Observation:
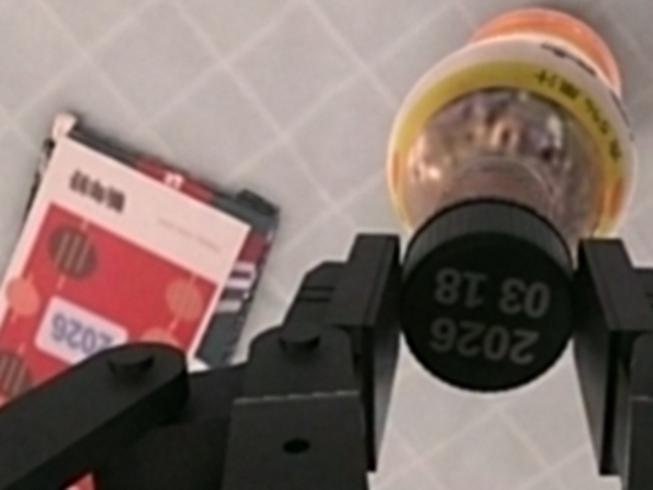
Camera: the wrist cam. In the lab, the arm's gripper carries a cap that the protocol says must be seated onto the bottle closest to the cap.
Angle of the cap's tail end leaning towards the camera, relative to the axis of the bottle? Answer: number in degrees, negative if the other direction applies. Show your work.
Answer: Leading end at (487, 276)
10 mm back along its center line: (487, 300)
If it were straight, that would be at (482, 296)
The difference has a component of 1.9 px away from the camera
At about 5.64 px/mm, that's 1.9 / 5.64 = 0.3 mm
Its tail end leans asin(0.3 / 10) = 2° that way, so its leading end points towards the camera
=> -2
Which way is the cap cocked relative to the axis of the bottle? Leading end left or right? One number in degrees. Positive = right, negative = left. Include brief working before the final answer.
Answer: Leading end at (487, 276)
10 mm back along its center line: (487, 300)
If it were straight, that would be at (482, 296)
The difference has a component of 6.8 px right
At about 6.04 px/mm, that's 6.8 / 6.04 = 1.1 mm
Its tail end leans asin(1.1 / 10) = 6° that way, so its leading end points left
=> -6
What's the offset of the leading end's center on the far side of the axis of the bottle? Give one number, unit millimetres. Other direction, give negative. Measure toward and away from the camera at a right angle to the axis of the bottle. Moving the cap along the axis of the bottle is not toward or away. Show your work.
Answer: Leading end at (487, 276), bottle at (489, 232)
Gap along the axis ≈ 33.6 mm
Pushed straight on, it lands at (503, 223)
Its miss has a component of 13.2 px towards the camera
Scale that way ≈ 4.55 px/mm
Offset = 13.2 / 4.55 = 2.9 mm
=> -2.9
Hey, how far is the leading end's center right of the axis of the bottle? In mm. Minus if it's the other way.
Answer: 2.2
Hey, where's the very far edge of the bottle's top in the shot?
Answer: (472, 286)
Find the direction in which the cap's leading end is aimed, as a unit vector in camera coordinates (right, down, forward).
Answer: [-0.01, -0.33, 0.94]
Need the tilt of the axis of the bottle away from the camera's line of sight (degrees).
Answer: 18°
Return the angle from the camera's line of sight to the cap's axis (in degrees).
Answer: 23°
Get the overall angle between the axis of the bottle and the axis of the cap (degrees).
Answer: 7°
